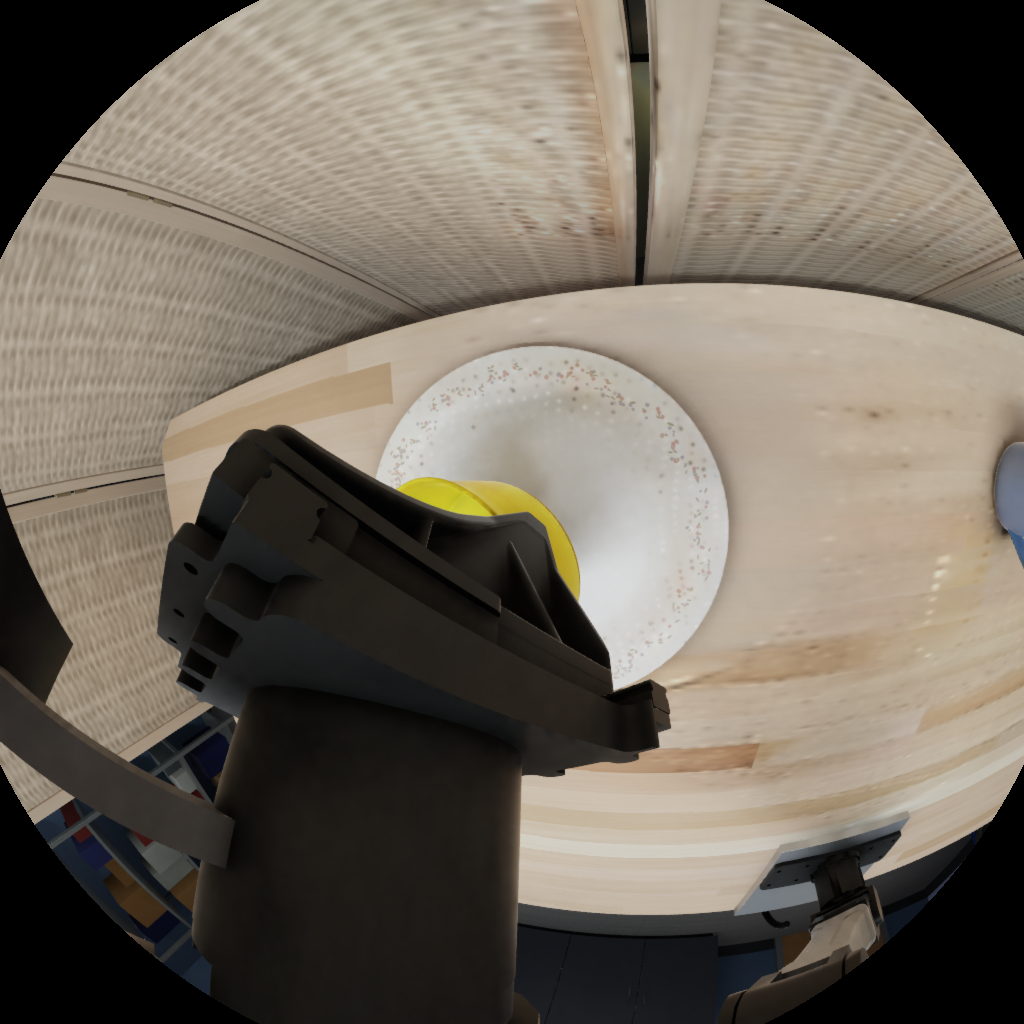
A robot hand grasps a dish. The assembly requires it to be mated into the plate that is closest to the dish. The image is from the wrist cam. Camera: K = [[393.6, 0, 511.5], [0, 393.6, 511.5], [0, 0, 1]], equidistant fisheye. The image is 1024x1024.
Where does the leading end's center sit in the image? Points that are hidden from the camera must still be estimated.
[506, 567]

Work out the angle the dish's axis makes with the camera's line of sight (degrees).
45°

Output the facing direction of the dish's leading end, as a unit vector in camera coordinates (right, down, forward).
[0.61, -0.23, 0.76]

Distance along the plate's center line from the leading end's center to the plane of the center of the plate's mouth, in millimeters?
48.1 mm

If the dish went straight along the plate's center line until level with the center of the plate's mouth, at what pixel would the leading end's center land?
[527, 543]

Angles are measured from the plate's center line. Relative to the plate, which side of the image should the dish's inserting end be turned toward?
Left

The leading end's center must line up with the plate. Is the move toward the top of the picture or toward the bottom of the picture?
down

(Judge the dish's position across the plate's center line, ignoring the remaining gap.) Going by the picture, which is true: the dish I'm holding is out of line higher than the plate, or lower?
higher

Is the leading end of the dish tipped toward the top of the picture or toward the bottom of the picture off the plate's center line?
up

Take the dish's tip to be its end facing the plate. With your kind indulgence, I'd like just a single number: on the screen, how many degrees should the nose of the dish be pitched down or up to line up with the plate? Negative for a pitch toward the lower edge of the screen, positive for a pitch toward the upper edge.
-4°
